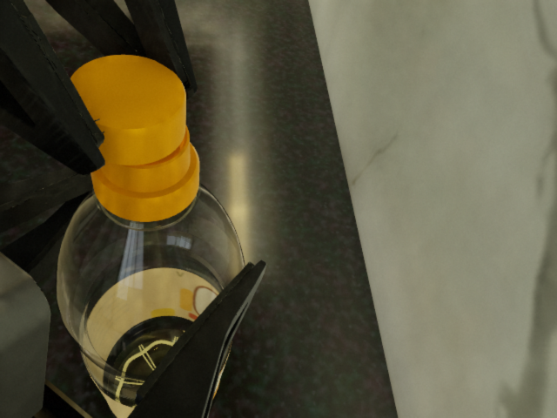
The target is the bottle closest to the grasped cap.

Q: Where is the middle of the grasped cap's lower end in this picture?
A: (131, 125)

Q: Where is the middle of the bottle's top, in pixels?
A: (143, 133)

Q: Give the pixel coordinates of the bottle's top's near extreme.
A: (147, 168)

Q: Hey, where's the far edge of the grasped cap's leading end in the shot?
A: (128, 89)

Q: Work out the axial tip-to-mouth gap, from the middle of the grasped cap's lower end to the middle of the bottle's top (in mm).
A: 1.6 mm

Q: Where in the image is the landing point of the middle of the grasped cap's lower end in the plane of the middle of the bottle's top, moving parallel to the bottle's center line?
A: (131, 129)

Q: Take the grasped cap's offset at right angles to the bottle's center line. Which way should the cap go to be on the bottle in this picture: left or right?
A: right

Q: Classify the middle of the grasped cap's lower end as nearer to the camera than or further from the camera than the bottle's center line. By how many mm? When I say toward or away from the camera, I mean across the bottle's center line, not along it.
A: further, 1.7 mm

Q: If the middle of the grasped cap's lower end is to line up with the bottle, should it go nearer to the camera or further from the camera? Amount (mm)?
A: nearer, 1.7 mm
